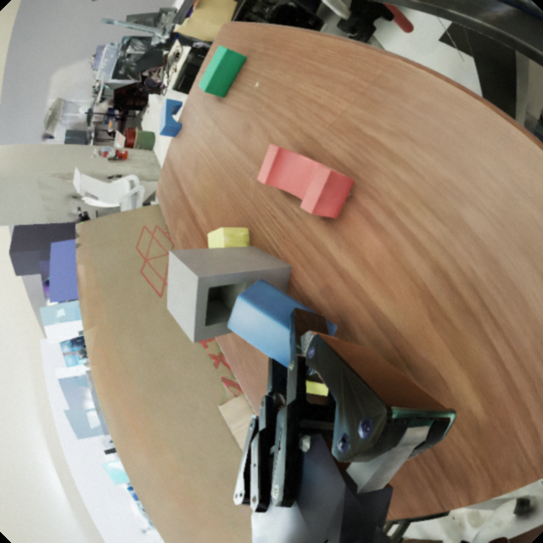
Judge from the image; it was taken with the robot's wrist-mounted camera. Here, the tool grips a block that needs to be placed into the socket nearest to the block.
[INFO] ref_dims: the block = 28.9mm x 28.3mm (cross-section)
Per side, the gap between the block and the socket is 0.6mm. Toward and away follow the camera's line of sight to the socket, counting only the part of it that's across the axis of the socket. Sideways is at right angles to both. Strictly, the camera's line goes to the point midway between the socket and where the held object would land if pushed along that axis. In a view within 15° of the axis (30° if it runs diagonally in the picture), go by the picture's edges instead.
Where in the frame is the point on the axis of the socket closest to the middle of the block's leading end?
(235, 312)
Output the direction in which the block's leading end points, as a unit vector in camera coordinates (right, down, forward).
[-0.82, -0.51, 0.25]
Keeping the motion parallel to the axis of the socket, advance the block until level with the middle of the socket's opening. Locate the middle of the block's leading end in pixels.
(234, 294)
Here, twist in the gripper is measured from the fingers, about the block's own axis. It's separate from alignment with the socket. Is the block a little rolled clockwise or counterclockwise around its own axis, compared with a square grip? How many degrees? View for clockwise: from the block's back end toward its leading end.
2° counterclockwise
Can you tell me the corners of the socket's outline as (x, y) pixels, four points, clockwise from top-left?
(208, 287), (246, 282), (240, 318), (205, 326)
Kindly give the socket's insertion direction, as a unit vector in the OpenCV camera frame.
[-0.65, -0.38, 0.66]
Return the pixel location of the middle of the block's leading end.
(243, 301)
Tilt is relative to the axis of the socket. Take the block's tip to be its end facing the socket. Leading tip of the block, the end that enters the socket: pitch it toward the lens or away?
Away
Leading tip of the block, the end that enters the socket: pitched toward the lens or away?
Toward the lens
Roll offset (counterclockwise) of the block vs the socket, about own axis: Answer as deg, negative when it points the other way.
5
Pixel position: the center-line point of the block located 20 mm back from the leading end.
(268, 318)
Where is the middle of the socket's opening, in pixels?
(225, 304)
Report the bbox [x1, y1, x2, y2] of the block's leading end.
[226, 277, 261, 327]
